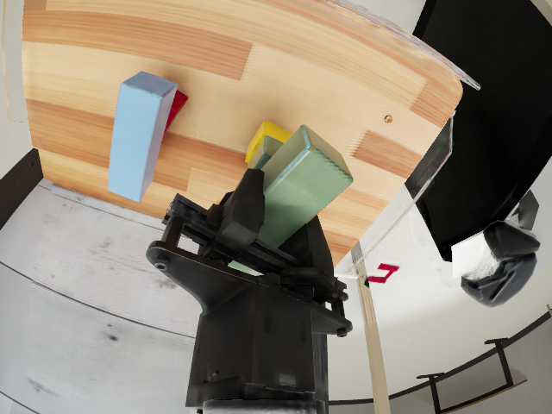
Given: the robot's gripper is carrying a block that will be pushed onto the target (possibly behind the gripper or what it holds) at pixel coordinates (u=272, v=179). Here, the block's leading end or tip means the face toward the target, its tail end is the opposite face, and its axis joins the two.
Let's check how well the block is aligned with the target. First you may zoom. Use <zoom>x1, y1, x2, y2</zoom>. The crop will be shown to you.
<zoom>140, 70, 370, 300</zoom>
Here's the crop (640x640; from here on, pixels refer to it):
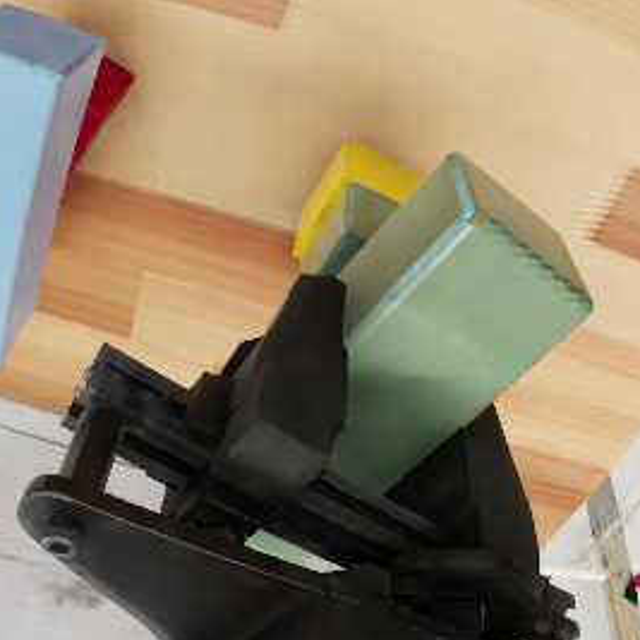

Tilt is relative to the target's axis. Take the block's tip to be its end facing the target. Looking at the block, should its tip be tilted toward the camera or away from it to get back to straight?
toward

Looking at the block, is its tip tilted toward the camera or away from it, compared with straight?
away

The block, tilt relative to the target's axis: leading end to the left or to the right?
Left

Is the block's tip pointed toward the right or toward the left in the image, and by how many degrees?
Toward the left, 3°

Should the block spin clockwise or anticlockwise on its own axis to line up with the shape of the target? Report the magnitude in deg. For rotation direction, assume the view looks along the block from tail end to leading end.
Anticlockwise, 14°

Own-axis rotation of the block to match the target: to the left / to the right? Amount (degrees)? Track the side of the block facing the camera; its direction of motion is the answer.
Left, 14°

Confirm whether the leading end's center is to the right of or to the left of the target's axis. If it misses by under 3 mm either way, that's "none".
none

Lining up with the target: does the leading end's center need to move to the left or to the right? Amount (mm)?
Left, 0.4 mm

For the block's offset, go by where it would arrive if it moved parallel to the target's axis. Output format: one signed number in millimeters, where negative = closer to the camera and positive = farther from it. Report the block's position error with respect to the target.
-4.4

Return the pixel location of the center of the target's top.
(368, 305)

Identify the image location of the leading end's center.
(368, 337)

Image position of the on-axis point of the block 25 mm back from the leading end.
(372, 413)

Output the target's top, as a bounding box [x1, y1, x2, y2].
[286, 232, 454, 369]

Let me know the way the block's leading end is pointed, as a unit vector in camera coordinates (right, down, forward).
[-0.04, -0.61, 0.79]

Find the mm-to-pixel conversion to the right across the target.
4.2

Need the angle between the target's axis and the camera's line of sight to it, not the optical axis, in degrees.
36°

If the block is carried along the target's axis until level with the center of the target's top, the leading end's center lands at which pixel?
(370, 290)

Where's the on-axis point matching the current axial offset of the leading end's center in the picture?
(365, 353)
